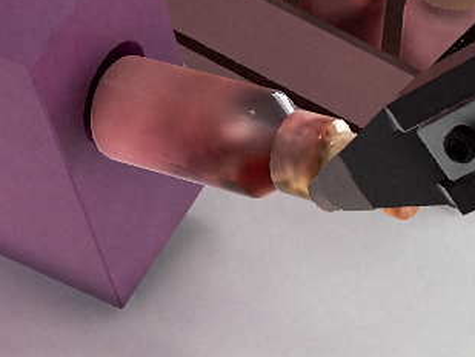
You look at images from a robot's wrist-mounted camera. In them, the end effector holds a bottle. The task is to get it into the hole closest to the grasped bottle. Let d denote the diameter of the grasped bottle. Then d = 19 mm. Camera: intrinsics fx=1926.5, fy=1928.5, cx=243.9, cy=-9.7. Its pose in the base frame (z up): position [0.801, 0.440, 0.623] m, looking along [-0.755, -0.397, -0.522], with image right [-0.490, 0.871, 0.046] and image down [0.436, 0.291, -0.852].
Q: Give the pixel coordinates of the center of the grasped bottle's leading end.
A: [116, 104]
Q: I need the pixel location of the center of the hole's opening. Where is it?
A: [115, 93]
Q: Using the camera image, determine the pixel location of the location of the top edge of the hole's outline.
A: [136, 40]
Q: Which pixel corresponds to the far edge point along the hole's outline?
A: [138, 102]
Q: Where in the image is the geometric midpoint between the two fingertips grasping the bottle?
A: [338, 178]
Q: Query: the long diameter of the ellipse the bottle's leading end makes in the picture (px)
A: 104 px
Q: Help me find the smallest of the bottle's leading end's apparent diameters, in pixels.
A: 54 px
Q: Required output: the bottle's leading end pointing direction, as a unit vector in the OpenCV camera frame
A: [-0.86, -0.18, 0.48]
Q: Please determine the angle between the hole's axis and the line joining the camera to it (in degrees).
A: 63°
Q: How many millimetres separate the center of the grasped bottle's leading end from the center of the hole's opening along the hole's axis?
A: 4 mm
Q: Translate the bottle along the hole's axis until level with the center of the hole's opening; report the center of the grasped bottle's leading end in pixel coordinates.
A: [99, 98]
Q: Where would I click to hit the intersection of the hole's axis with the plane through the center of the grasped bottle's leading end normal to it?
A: [131, 99]
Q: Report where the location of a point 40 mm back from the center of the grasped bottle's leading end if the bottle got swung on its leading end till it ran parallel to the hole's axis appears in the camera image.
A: [312, 182]
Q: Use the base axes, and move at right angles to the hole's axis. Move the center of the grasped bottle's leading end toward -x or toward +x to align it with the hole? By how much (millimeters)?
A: -x, 5 mm
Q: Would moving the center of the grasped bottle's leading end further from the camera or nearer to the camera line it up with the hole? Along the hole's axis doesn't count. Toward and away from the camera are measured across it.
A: further
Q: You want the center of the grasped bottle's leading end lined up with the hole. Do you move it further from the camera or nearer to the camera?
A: further
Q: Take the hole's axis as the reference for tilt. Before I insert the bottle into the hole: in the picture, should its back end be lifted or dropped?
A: Dropped
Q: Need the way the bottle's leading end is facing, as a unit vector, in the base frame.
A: [-0.02, -0.99, -0.13]
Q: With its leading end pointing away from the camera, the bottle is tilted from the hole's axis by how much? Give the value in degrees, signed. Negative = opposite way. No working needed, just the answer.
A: 5
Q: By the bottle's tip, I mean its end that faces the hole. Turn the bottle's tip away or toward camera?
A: toward
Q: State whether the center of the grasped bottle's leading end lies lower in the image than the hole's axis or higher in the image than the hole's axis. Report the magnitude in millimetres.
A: lower, 2 mm
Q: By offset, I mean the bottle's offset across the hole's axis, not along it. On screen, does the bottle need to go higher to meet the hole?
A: Yes
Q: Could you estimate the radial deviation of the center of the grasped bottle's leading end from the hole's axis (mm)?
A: 5 mm
